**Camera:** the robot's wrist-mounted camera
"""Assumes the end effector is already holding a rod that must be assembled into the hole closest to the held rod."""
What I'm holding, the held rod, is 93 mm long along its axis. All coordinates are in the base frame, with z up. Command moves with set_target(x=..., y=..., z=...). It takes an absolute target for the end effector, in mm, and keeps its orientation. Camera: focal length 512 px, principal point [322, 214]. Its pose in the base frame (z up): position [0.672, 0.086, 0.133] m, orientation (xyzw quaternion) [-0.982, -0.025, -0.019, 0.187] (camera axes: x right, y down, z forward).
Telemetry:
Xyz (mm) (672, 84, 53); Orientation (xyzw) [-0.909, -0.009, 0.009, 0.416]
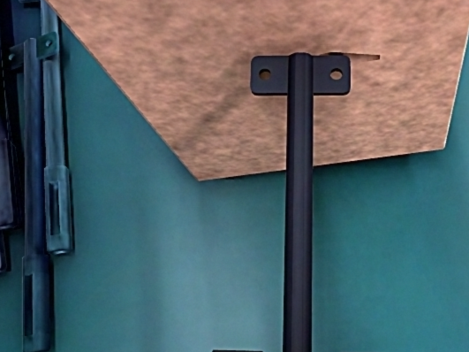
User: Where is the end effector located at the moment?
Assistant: (672, 84, 53)
